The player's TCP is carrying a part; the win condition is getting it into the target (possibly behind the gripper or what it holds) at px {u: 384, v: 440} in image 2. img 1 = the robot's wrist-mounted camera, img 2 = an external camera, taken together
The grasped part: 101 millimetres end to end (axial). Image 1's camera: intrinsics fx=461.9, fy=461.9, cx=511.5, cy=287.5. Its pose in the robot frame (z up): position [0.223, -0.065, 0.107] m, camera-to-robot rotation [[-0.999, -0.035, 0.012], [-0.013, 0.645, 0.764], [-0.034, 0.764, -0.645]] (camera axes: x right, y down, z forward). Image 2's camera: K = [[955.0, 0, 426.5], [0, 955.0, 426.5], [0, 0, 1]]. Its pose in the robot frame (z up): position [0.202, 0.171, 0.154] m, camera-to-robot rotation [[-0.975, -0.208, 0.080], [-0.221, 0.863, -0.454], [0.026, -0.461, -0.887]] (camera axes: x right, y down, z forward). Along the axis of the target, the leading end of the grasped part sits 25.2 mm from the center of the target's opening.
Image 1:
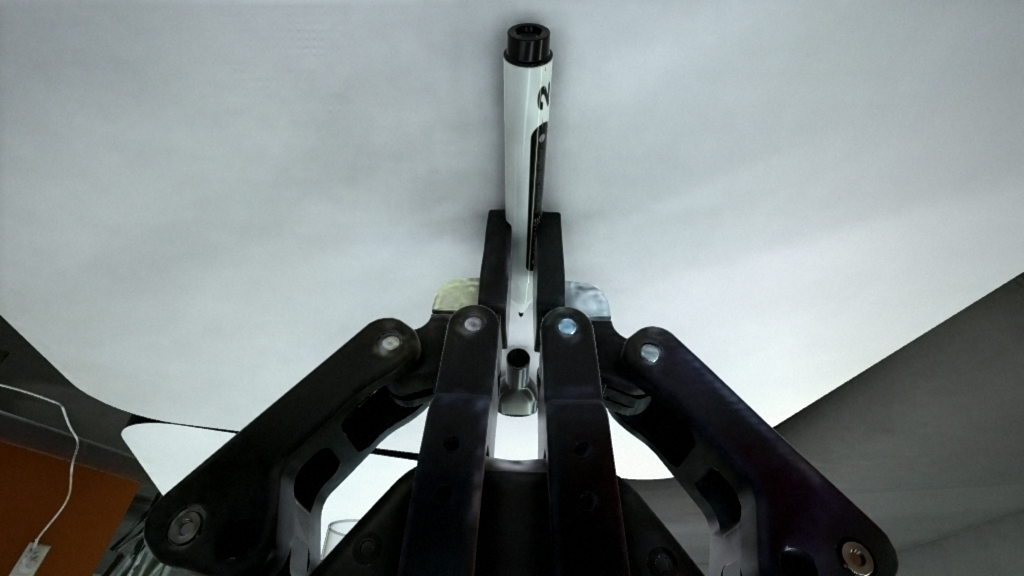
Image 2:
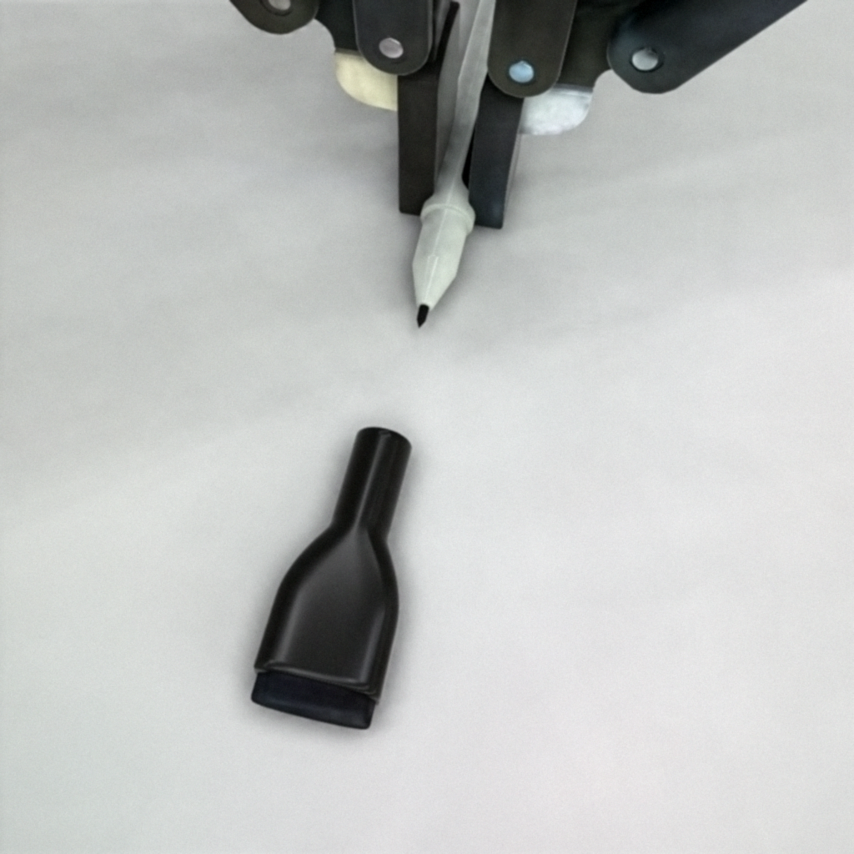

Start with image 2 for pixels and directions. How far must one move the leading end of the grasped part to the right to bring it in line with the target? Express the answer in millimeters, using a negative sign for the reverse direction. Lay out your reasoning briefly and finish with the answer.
Leading end at (418, 328), target at (384, 440)
Gap along the axis ≈ 25.2 mm
Pushed straight in, it lands at (386, 445)
Its miss has a component of 3.2 px to the right
Scale that way ≈ 5.75 px/mm
Offset = 3.2 / 5.75 = 0.6 mm
Answer: -0.6
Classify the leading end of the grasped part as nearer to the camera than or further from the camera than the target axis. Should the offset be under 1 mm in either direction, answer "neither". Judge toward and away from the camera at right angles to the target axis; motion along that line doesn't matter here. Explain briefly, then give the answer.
Image 2: leading end at (418, 328), target at (384, 440)
Image 1: leading end at (520, 317), target at (518, 357)
Let g be the gap along the axis, d the offset away from image 2's camera, and s the offset to the right in image 2
s ≈ 0.5 mm
In image 2 it looks 21.8 mm out along the axis: 0.9 g - 0.44 d = 21.8
In image 1 it looks 14.9 mm out along the axis: 0.53 g + 0.84 d + 0.12 s = 14.9
Solving: g = 25.1 mm, d = 1.8 mm
Answer: Further
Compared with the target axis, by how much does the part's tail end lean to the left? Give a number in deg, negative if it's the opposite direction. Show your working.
Leading end at (418, 328)
50 mm back along its center line: (469, 133)
If it were straight, that would be at (472, 136)
The difference has a component of 3.2 px to the left
At about 4.75 px/mm, that's 3.2 / 4.75 = 0.7 mm
Its tail end leans asin(0.7 / 50) = 1° that way, so its leading end points to the right
Answer: +1
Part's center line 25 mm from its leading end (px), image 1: (522, 273)
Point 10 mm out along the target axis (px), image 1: (518, 344)
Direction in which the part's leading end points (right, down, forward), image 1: [0.00, 0.64, 0.77]
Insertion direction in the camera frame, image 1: [-0.01, 0.65, 0.76]
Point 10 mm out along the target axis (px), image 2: (398, 391)
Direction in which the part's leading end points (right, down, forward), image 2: [-0.21, 0.87, -0.45]
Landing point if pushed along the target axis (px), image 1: (519, 353)
